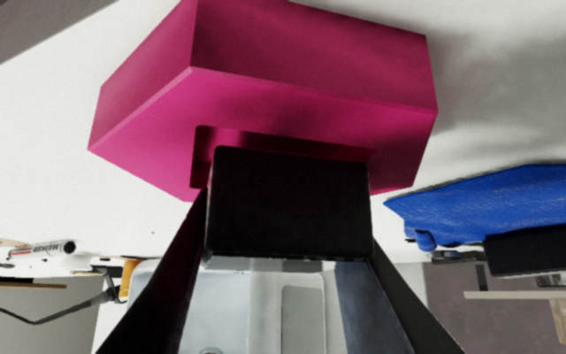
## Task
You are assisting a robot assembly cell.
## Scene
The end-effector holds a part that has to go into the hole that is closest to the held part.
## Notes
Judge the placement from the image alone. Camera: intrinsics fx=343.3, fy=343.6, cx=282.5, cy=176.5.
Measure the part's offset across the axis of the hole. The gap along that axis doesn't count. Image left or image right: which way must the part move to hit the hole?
Image left
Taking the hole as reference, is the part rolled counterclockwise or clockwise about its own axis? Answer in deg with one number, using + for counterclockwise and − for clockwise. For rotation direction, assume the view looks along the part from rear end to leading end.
1
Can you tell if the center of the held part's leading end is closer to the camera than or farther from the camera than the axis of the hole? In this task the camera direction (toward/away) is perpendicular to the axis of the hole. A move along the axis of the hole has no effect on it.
farther
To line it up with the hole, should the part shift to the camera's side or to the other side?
the camera's side
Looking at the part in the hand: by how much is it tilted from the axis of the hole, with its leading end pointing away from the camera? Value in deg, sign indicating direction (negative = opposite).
0
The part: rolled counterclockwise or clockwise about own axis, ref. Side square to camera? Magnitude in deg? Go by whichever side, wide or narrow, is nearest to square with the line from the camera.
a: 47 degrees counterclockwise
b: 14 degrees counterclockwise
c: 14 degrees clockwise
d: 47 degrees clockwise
c
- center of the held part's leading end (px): (276, 178)
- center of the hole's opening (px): (270, 171)
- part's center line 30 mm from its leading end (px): (274, 263)
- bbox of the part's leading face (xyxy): [205, 141, 369, 201]
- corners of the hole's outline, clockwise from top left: (196, 124), (379, 149), (313, 199), (189, 188)
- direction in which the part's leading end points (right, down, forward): [0.01, -0.94, 0.34]
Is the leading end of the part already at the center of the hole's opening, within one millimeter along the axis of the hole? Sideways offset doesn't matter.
yes
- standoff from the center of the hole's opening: 0.5 mm
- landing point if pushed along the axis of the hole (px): (276, 177)
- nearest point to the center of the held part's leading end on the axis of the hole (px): (270, 173)
